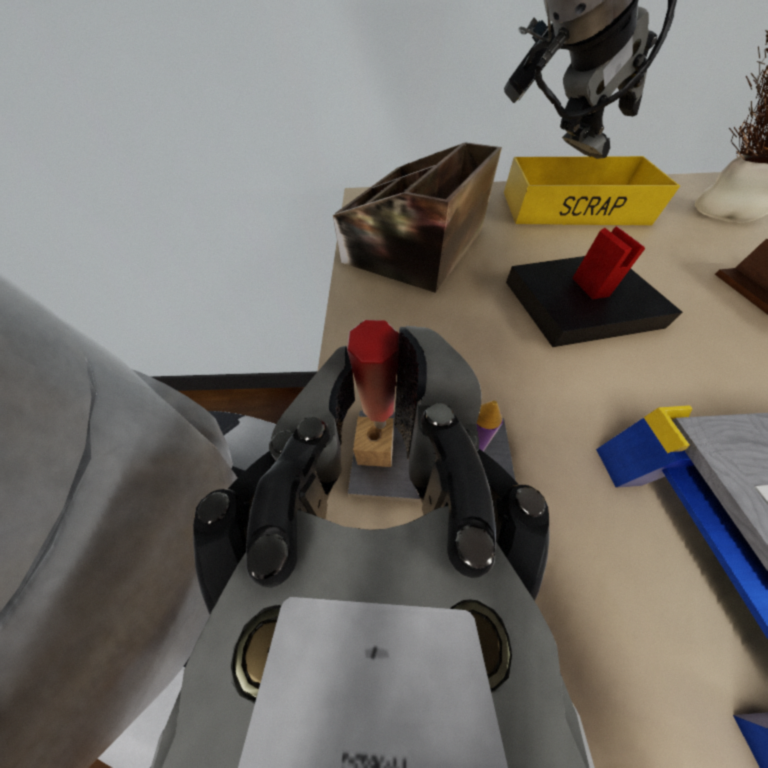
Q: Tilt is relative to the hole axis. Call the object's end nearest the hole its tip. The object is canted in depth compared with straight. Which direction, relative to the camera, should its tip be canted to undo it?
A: Toward the camera

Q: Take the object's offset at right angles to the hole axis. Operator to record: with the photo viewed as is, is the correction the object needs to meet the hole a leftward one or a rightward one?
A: Leftward

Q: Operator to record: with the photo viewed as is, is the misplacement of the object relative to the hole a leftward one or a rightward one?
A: Rightward

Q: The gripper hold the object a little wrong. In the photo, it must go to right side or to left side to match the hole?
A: Left side

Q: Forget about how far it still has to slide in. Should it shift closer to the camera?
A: No

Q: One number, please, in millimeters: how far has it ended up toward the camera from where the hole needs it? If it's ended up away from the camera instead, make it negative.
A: +3 mm
